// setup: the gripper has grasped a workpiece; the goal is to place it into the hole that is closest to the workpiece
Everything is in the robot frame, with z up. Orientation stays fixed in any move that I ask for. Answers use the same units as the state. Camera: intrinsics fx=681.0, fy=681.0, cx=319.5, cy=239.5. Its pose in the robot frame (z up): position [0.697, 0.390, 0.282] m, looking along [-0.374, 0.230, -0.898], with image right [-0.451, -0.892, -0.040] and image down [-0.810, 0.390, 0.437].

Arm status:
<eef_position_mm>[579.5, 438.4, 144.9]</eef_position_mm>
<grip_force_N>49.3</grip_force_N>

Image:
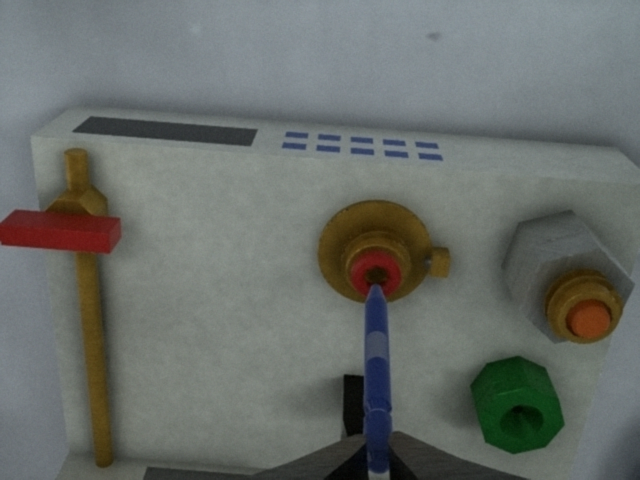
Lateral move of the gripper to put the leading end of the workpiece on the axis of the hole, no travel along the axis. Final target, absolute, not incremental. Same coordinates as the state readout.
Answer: [578.3, 438.5, 144.9]
